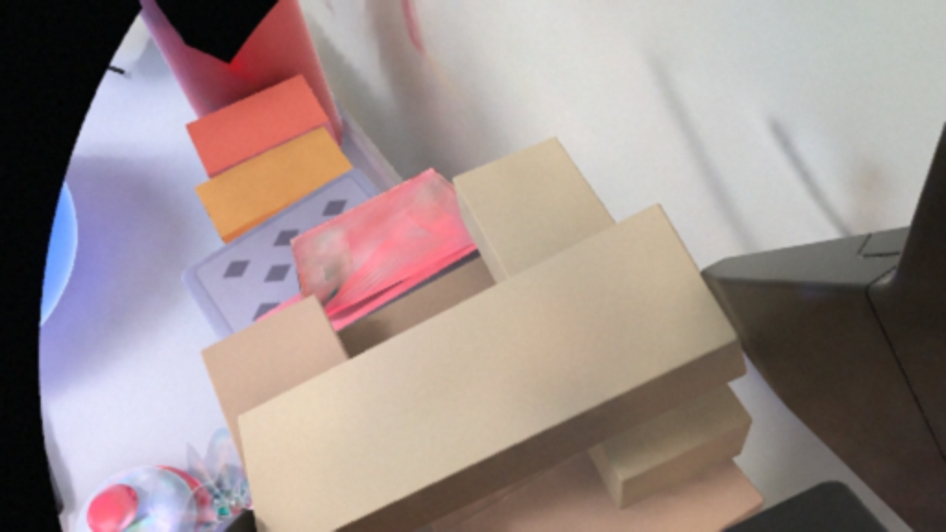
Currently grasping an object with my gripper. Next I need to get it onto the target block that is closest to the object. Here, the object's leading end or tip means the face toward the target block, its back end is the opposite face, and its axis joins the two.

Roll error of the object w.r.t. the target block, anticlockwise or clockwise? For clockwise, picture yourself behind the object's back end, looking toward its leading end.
Clockwise
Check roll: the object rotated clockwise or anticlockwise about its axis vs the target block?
Clockwise
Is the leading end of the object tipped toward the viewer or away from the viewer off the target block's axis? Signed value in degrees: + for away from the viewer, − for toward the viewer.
+4
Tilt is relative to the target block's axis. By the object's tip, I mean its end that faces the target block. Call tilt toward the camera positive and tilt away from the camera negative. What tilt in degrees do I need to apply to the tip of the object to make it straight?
+4°
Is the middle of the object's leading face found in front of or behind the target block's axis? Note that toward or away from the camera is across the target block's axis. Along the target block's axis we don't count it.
In front
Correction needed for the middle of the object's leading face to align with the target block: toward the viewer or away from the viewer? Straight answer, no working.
Away
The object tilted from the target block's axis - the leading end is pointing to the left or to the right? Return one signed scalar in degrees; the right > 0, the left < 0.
+15
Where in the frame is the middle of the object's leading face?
(496, 410)
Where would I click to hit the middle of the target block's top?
(486, 432)
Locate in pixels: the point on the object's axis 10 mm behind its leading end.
(474, 390)
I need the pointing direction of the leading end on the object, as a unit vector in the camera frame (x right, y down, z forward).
[0.36, 0.44, 0.82]
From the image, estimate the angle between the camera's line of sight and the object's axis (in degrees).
26
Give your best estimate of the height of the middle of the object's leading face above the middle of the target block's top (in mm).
25
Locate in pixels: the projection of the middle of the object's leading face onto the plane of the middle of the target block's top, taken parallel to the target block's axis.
(510, 467)
